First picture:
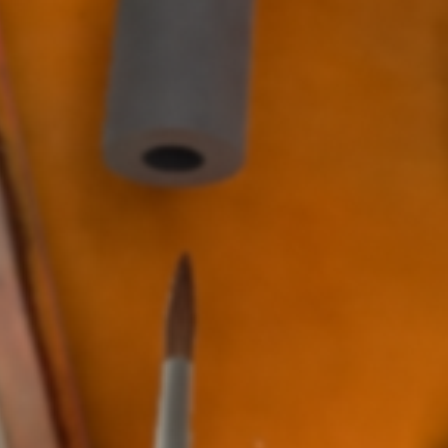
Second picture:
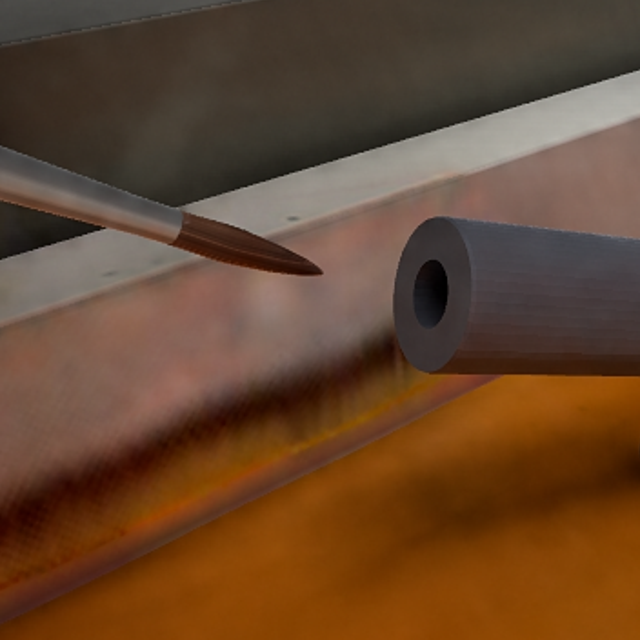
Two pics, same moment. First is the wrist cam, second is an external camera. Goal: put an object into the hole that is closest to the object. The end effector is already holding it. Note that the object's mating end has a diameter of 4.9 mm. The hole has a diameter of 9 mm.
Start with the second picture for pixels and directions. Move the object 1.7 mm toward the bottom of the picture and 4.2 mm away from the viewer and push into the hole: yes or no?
No. Tilt the object's tail end 11° toward the bottom of the picture and 7° away from the viewer, pivoting on its leading end. Then make that move, and push it straight in.
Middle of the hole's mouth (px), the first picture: (173, 159)
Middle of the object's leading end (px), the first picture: (185, 251)
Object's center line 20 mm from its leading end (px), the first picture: (177, 374)
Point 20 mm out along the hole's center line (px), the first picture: (164, 278)
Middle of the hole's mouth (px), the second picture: (430, 293)
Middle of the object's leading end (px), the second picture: (321, 272)
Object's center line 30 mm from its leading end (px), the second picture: (64, 193)
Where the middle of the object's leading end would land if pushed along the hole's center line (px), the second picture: (447, 282)
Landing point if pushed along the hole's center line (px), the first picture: (192, 149)
